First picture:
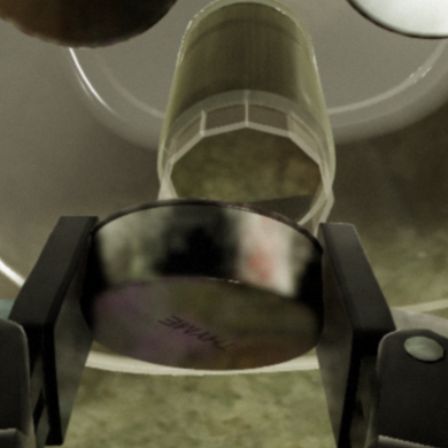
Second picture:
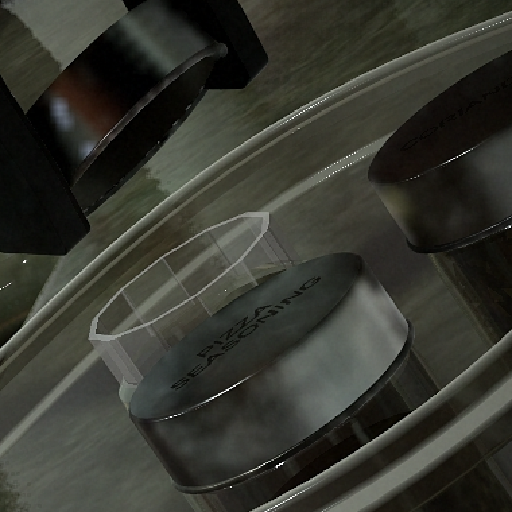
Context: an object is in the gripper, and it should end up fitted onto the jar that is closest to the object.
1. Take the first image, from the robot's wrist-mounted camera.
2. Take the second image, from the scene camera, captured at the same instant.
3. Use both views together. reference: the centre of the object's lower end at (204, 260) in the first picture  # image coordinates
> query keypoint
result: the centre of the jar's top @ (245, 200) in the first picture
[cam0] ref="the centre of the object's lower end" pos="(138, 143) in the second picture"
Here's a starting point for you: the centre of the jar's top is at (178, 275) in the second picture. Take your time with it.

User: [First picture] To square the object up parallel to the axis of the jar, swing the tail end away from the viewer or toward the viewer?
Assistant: toward
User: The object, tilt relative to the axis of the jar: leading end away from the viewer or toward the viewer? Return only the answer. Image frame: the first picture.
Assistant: toward
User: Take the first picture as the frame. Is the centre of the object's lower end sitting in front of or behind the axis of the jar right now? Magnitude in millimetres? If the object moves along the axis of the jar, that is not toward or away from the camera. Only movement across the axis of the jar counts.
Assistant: in front, 0.9 mm
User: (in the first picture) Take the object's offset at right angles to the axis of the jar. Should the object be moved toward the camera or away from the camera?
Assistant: away from the camera
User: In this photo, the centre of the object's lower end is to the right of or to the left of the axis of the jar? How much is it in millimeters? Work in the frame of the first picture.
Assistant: left, 7.6 mm
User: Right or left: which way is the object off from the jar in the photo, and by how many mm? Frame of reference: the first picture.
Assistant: Left, 7.6 mm
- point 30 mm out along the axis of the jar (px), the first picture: (244, 292)
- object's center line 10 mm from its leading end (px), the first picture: (201, 310)
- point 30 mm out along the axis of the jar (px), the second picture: (81, 133)
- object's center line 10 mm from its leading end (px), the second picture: (96, 103)
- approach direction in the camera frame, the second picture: [0.56, 0.80, 0.22]
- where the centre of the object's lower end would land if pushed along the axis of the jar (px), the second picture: (210, 248)
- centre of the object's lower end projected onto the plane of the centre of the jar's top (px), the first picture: (210, 195)
